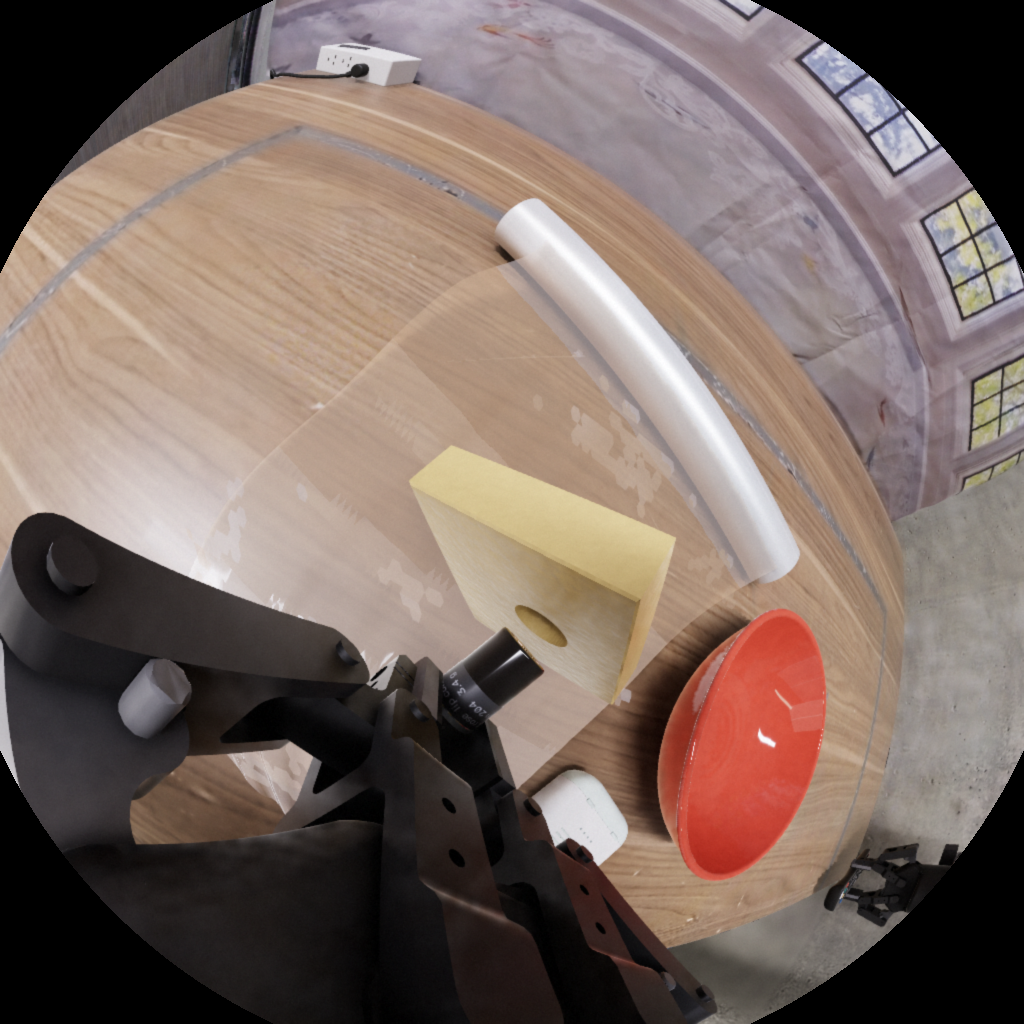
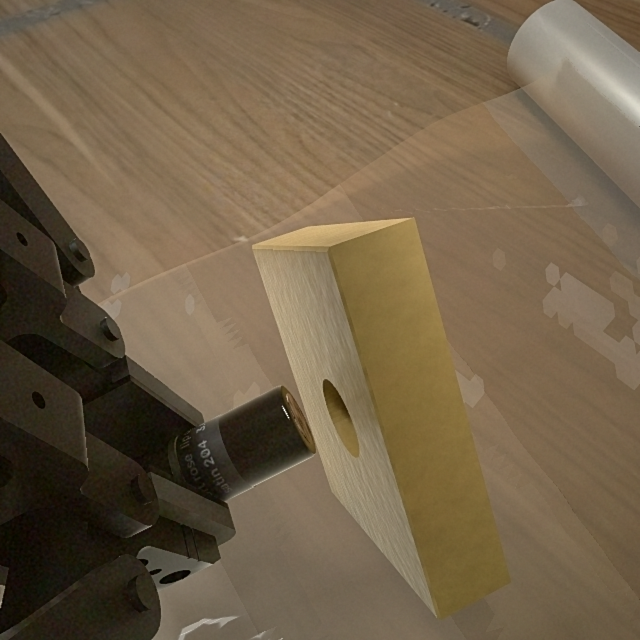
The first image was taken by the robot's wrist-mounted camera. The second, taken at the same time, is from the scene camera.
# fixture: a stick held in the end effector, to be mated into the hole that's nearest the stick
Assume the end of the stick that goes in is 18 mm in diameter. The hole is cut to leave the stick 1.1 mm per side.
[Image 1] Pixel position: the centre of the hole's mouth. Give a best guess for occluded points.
[540, 626]
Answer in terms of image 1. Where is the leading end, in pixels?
[525, 648]
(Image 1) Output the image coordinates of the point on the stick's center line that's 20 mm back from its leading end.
[473, 691]
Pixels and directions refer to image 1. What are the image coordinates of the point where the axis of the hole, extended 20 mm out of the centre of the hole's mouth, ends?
[500, 676]
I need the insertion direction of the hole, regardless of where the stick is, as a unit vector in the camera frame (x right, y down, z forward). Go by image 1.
[0.61, -0.64, 0.46]
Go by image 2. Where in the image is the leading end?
[300, 418]
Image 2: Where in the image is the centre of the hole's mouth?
[340, 418]
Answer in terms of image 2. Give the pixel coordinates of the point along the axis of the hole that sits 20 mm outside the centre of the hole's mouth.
[262, 450]
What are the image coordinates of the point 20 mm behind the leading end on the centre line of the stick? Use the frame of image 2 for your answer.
[224, 456]
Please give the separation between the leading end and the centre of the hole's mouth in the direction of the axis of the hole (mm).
10
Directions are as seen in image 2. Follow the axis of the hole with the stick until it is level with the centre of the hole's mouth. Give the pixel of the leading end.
[337, 402]
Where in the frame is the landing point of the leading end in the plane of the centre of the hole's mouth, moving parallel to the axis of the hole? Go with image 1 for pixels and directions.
[545, 623]
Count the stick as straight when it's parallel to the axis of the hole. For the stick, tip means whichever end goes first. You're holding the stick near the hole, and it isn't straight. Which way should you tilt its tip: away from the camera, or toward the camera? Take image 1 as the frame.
away
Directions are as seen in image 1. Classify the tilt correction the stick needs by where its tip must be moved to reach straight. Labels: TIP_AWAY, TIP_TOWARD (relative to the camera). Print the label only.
TIP_AWAY
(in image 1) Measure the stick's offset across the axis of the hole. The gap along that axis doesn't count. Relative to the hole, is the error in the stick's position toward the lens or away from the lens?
Toward the lens
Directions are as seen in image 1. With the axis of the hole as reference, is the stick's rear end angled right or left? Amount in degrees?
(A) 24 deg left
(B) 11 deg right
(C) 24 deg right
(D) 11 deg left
D
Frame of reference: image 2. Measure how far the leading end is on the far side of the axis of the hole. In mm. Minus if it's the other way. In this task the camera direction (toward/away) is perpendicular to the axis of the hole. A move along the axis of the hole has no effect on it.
-4
